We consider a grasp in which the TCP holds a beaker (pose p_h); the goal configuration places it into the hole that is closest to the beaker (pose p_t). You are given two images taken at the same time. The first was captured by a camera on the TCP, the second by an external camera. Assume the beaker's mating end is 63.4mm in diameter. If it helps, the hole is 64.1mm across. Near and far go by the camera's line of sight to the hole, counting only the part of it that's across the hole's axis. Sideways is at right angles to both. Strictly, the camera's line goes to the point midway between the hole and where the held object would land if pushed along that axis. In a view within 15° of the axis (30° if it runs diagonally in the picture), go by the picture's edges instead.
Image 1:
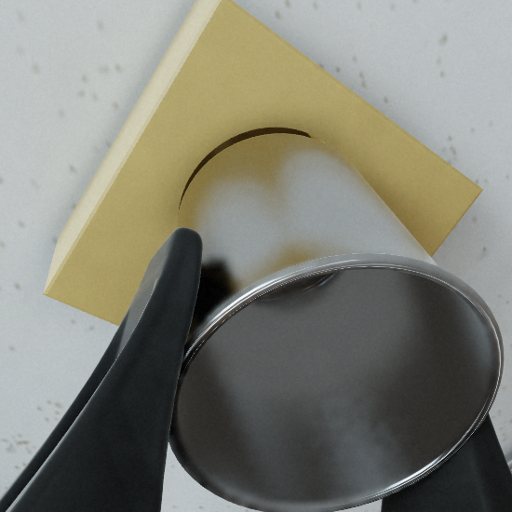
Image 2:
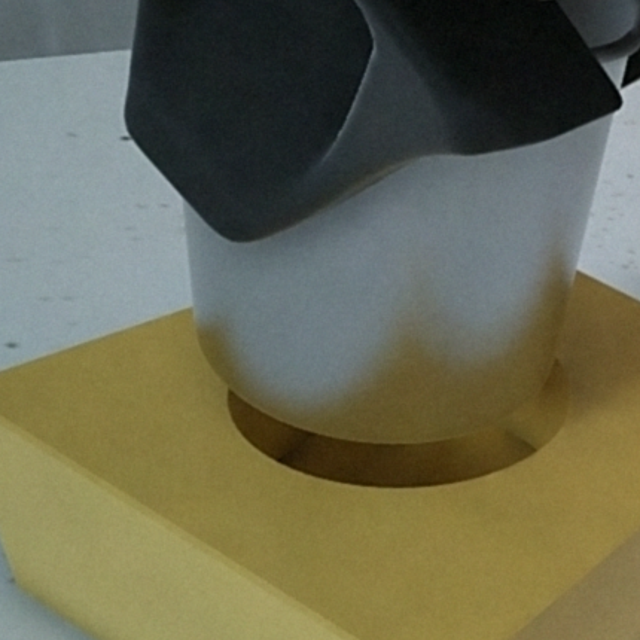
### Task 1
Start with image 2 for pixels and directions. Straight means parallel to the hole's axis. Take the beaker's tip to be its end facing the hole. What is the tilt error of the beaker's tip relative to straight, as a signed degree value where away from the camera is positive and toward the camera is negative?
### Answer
+6.1°
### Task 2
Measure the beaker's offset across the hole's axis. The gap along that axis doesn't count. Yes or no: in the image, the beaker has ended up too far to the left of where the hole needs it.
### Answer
Yes
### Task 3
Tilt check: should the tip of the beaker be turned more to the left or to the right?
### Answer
right
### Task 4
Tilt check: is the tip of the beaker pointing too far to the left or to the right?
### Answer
left
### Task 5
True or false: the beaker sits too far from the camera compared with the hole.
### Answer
False
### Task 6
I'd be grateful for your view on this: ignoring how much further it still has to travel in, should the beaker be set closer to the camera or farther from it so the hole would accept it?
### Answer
farther
